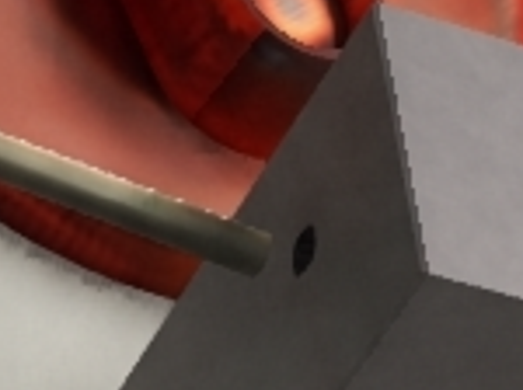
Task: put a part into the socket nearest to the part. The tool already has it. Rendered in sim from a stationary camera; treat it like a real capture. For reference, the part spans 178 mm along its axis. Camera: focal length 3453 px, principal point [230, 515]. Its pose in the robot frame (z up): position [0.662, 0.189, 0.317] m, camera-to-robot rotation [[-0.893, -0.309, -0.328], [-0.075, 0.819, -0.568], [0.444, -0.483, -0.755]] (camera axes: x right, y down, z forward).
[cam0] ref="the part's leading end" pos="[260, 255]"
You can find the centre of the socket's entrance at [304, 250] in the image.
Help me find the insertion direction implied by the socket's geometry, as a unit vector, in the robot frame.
[-0.99, -0.12, 0.00]
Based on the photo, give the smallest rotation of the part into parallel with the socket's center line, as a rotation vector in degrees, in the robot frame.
[0, 1, 7]
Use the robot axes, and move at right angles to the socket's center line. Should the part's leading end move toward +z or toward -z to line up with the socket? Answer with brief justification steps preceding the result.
Move toward the bottom of the picture ≈ -1.7 mm, along [-0.09, 0.76, -0.64]
Move away from the viewer ≈ -2.1 mm, along [0.08, -0.63, -0.77]
z: -1.7 × -0.64 + -2.1 × -0.77 = 2.7 mm
=> +z
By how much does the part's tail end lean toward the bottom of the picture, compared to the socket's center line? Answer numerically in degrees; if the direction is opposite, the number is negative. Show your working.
Leading end at [260, 255]
20 mm back along its center line: [82, 188]
If it were straight, that would be at [80, 208]
The difference has a component of 19.5 px toward the top of the picture
At about 10.11 px/mm, that's 19.5 / 10.11 = 1.9 mm
Its tail end leans asin(1.9 / 20) = 5° that way, so its leading end points toward the bottom of the picture
=> -5
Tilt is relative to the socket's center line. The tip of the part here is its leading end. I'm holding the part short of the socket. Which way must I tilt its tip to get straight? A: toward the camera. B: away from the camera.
B
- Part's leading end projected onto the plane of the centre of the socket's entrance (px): [291, 264]
